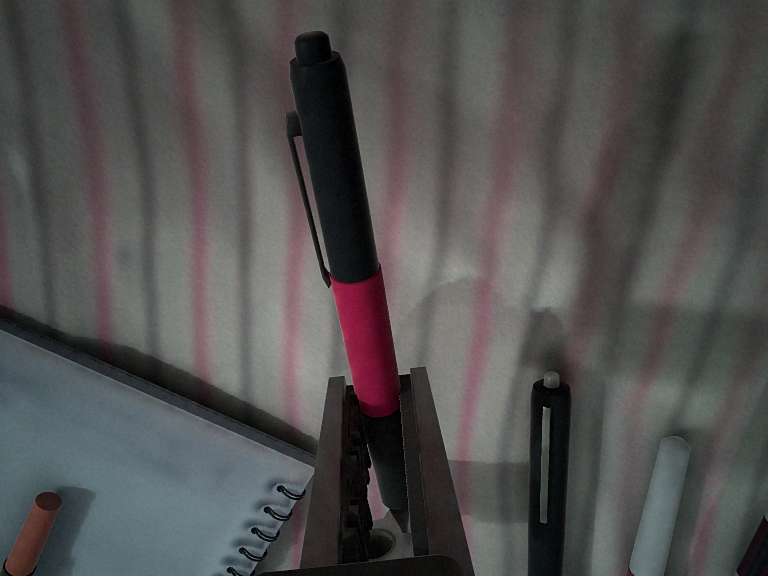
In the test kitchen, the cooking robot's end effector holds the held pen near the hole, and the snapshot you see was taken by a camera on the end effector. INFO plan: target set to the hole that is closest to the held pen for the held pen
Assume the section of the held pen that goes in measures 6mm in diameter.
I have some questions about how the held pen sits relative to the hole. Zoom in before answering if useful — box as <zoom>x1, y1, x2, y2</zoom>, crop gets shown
<zoom>330, 416, 490, 576</zoom>
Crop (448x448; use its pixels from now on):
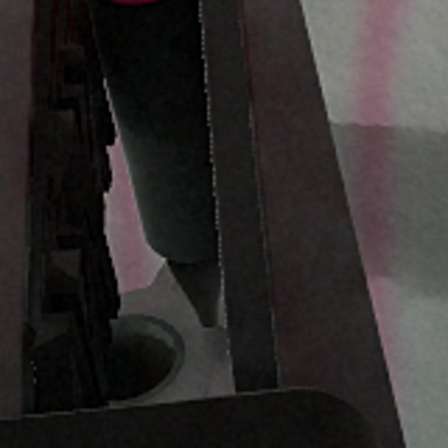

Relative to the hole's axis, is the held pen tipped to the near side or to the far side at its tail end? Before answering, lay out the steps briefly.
If it were straight, the held pen would be seen about 50° from end-on
It's seen about 34° from end-on
Its tail end leans 50 - 34 = 16° to the near side, so its leading end points to the far side
So: Near side

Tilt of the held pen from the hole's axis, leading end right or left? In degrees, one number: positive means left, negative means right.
0

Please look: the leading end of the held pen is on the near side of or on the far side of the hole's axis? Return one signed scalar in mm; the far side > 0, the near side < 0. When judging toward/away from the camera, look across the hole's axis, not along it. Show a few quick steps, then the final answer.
Leading end at (209, 319), hole at (121, 360)
Gap along the axis ≈ 0.7 mm
Pushed straight in, it lands at (210, 324)
Its miss has a component of 13.8 px to the far side
Scale that way ≈ 6.88 px/mm
Offset = 13.8 / 6.88 = 2.0 mm
So: 2.0
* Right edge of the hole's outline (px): (175, 346)
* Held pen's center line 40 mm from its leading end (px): (159, 58)
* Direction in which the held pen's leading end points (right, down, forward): [0.13, 0.80, 0.58]
